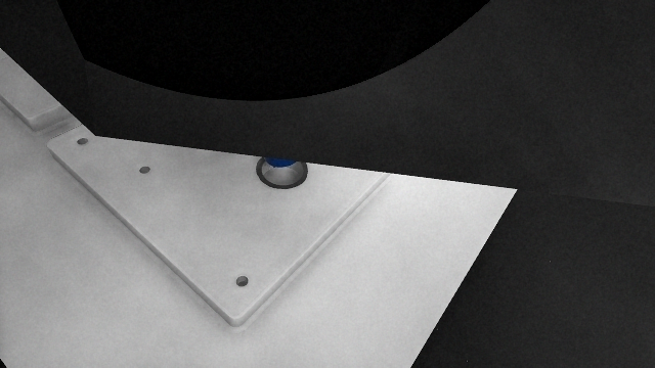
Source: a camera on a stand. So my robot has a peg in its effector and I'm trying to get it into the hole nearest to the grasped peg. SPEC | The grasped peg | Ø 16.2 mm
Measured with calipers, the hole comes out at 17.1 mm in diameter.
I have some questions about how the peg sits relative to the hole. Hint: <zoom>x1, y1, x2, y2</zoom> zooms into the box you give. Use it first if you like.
<zoom>220, 110, 330, 220</zoom>
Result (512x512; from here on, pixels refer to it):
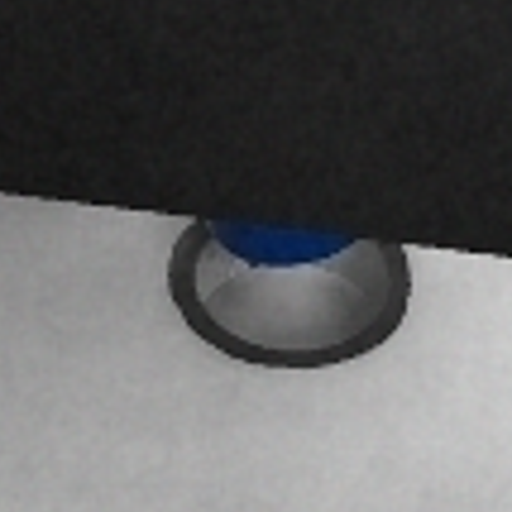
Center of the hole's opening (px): (293, 276)
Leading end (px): (296, 200)
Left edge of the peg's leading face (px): (206, 208)
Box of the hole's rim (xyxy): [195, 207, 389, 350]
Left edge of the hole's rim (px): (193, 270)
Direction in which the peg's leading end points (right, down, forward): [0.10, 0.61, 0.79]
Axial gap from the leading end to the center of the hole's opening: 4.2 mm
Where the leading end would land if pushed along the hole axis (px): (294, 232)
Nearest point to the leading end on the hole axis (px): (294, 243)

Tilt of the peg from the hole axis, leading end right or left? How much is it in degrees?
Right, 12.7°

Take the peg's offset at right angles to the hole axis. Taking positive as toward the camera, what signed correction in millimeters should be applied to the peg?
+5.3 mm
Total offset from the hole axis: 5.3 mm
